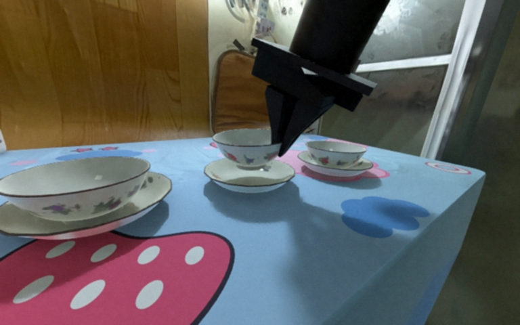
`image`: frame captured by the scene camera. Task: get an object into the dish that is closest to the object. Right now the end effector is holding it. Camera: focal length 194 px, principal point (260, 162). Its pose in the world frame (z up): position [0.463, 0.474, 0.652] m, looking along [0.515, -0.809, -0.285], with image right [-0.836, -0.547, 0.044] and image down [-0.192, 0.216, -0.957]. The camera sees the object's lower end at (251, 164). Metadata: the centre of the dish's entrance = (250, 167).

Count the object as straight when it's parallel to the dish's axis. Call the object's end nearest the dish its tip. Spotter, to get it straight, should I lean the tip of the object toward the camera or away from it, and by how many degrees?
Toward the camera, 4°
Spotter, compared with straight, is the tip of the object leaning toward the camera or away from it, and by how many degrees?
Away from the camera, 4°
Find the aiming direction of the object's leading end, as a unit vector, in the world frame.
[0.00, -0.08, -1.00]
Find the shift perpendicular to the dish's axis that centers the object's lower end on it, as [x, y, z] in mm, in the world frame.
[2.3, -0.8, 0.0]
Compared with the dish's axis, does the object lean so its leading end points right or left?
Right
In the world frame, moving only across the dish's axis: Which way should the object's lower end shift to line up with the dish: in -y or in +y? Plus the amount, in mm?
-y, 0.8 mm
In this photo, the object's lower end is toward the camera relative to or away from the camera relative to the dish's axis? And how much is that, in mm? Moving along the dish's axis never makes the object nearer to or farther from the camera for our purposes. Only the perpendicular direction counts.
Hard to tell from this view: somewhere between 4.0 mm toward and 13.0 mm away. I'd look again from closer, or from another side.
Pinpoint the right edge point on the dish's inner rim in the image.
(293, 169)
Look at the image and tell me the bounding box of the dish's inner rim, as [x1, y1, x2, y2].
[205, 156, 293, 185]
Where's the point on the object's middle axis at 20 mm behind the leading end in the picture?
(251, 149)
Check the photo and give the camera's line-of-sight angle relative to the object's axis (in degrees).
69°
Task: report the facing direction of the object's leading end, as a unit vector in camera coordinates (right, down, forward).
[0.00, 0.94, 0.35]
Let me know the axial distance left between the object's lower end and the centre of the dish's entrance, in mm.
5.4 mm
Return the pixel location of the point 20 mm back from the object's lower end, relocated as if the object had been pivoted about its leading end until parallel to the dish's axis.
(251, 149)
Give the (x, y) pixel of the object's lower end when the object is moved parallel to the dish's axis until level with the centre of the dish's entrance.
(251, 168)
